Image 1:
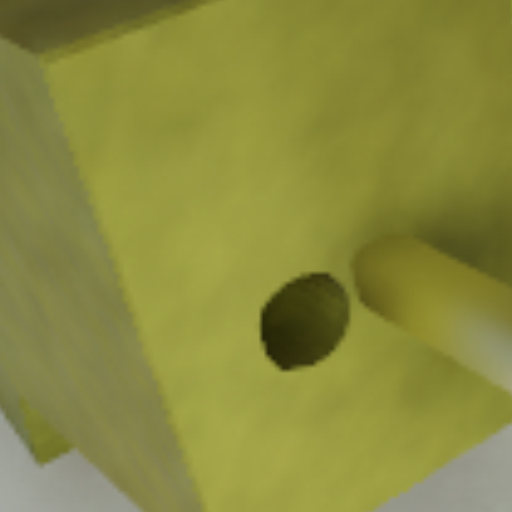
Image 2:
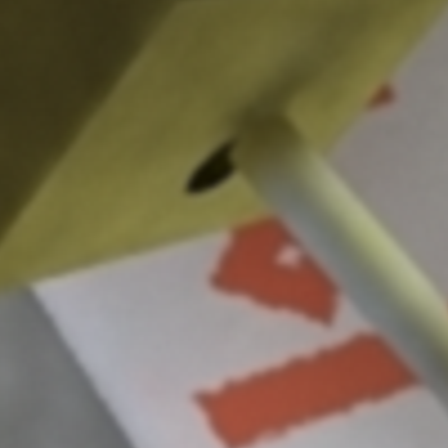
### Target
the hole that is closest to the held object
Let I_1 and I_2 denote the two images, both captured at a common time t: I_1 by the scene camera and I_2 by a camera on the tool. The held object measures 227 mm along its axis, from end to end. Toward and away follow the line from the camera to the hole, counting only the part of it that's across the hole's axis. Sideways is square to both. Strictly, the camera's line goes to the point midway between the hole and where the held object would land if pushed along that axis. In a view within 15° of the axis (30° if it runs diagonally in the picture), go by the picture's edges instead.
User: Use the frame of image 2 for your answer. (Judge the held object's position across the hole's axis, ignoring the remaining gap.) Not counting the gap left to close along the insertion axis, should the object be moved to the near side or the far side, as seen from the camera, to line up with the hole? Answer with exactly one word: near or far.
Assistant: far
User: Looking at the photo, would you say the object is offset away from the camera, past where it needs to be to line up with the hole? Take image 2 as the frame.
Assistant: No
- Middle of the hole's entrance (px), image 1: [305, 321]
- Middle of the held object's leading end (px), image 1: [378, 266]
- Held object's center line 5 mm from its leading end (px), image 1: [417, 288]
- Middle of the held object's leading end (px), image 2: [253, 132]
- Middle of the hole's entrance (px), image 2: [220, 166]
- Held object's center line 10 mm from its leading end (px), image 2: [326, 219]
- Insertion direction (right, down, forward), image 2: [-0.64, -0.72, 0.26]
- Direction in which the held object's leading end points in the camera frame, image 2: [-0.64, -0.72, 0.25]
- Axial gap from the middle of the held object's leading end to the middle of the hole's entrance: 1 mm
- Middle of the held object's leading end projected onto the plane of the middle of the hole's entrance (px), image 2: [243, 121]
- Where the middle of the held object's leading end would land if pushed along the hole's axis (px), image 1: [368, 261]
